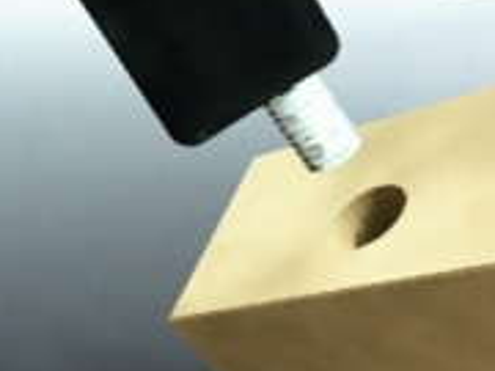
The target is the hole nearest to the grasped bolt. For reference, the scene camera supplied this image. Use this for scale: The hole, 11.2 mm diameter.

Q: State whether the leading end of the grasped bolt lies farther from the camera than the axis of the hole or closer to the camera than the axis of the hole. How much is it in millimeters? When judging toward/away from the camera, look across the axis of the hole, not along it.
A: farther, 0.4 mm
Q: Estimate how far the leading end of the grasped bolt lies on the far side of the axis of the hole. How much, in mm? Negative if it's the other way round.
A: 0.4
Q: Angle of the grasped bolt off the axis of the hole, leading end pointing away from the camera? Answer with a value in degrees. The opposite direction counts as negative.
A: -2
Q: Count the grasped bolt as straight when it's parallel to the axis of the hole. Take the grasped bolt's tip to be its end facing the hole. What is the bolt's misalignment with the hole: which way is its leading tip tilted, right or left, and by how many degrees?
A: Left, 4 degrees
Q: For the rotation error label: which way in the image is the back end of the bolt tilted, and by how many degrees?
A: Right, 4°
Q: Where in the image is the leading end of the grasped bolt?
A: (333, 152)
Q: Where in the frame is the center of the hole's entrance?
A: (366, 217)
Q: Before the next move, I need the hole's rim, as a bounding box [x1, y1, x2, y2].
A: [328, 184, 406, 251]
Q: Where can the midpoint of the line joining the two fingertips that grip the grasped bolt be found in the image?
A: (242, 81)
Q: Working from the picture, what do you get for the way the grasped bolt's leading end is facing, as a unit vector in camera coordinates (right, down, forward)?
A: [0.59, 0.77, 0.25]
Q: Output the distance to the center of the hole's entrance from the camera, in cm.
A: 14.6 cm
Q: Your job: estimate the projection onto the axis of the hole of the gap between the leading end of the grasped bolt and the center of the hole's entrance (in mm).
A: 9.6 mm
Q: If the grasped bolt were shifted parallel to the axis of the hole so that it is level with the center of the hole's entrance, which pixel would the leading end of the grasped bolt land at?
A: (378, 206)
